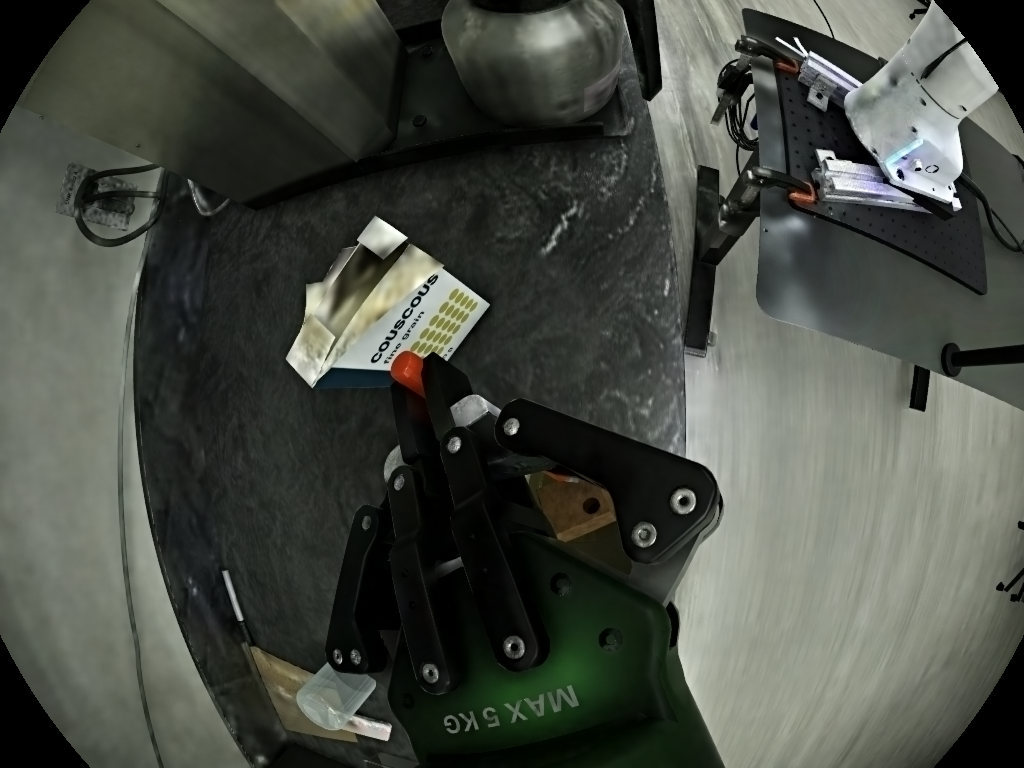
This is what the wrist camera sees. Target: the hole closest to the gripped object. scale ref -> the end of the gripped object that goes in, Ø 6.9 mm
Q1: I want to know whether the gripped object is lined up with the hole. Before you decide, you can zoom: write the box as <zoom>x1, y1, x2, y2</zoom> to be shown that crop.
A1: <zoom>550, 440, 650, 540</zoom>
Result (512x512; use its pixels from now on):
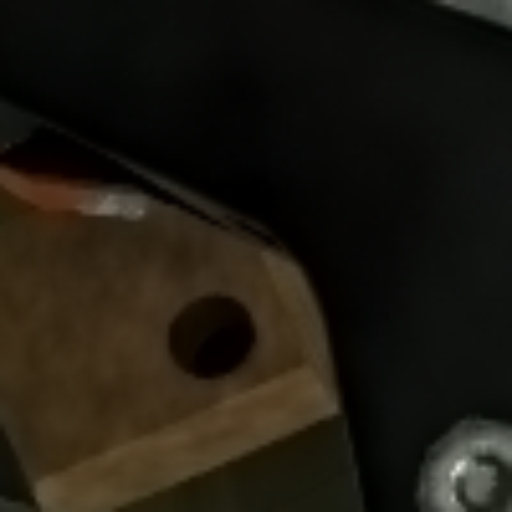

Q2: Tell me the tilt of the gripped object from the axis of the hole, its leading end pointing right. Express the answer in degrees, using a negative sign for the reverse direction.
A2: 8.9

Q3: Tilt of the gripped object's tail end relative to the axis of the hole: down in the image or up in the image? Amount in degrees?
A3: Can't tell exactly from this view: somewhere between 12.0° up and 17.0° down. I'd look again from closer, or from another side.

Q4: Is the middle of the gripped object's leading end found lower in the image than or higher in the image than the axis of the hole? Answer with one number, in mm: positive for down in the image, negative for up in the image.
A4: -5.7
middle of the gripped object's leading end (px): (147, 214)
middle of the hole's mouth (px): (210, 336)
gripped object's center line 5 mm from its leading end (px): (130, 203)
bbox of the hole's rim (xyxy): [167, 294, 254, 378]
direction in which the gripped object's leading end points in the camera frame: [0.55, 0.46, 0.69]
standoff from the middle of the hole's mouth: 28.6 mm
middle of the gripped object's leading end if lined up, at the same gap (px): (150, 256)
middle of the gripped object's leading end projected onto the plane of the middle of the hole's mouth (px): (207, 297)
